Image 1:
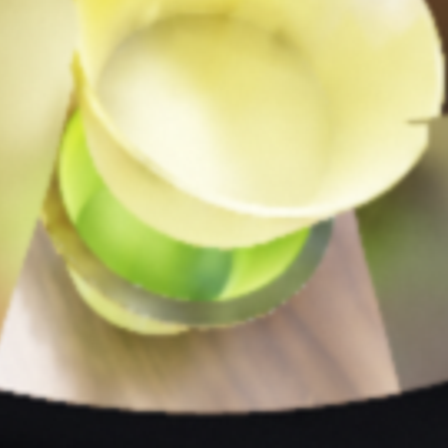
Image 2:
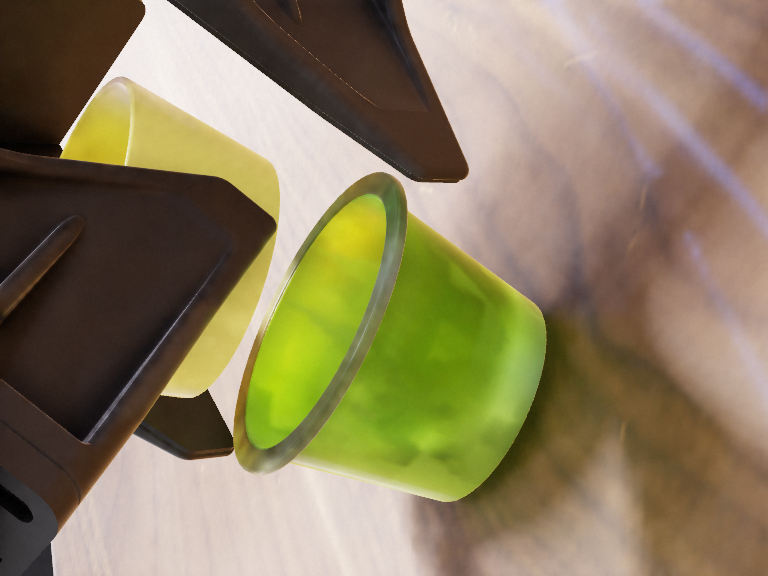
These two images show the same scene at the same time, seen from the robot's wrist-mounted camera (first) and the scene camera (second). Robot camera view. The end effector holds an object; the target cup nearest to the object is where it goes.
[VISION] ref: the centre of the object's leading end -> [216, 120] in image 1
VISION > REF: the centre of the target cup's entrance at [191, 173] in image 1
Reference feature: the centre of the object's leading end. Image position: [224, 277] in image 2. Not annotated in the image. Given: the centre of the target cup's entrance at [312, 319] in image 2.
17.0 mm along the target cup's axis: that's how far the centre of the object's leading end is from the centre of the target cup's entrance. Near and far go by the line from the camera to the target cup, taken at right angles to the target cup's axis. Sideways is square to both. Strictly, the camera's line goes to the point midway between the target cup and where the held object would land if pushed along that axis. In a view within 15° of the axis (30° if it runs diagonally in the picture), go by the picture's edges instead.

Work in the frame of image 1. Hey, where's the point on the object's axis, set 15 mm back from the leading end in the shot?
[240, 74]
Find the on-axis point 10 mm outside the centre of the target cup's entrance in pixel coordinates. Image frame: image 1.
[206, 144]
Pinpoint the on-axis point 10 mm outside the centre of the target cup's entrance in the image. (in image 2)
[261, 295]
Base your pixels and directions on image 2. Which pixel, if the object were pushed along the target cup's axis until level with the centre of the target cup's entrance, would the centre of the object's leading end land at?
[311, 318]
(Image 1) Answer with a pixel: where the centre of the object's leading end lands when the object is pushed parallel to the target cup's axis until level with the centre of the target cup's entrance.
[190, 171]
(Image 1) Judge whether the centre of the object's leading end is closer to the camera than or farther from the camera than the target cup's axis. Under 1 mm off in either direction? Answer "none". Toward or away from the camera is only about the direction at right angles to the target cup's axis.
none
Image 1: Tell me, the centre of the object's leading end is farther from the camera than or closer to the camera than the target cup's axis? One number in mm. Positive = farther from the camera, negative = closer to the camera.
0.3
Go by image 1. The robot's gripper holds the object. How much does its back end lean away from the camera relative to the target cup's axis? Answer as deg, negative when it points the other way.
-7
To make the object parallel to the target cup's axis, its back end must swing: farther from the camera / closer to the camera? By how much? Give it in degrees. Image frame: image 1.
7 deg farther
